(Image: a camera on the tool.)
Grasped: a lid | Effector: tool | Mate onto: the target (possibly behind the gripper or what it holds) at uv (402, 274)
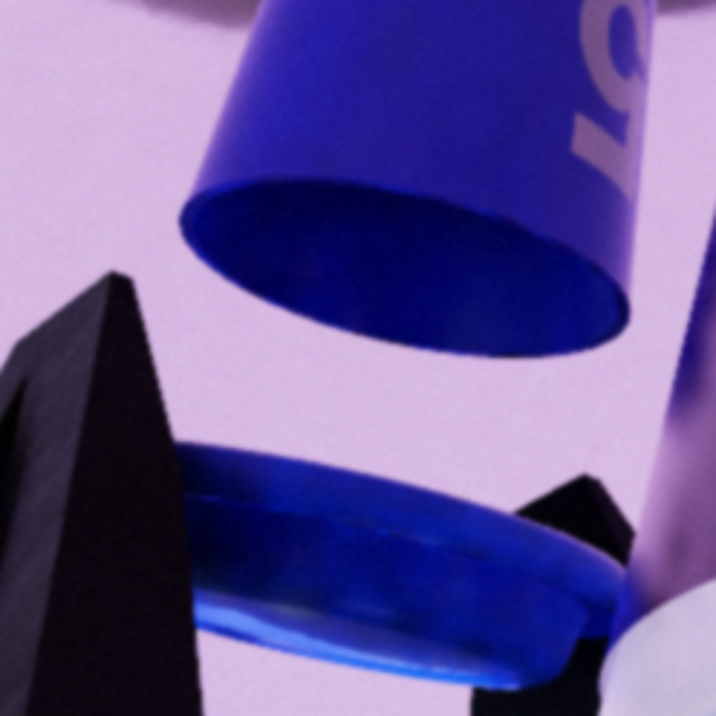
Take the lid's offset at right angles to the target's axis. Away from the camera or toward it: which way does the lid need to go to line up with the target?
away

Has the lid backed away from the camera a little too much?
No

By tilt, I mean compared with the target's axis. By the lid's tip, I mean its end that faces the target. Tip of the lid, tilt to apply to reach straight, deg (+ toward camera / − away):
-3.9°

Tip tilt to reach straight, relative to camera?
3.9° away from the camera.
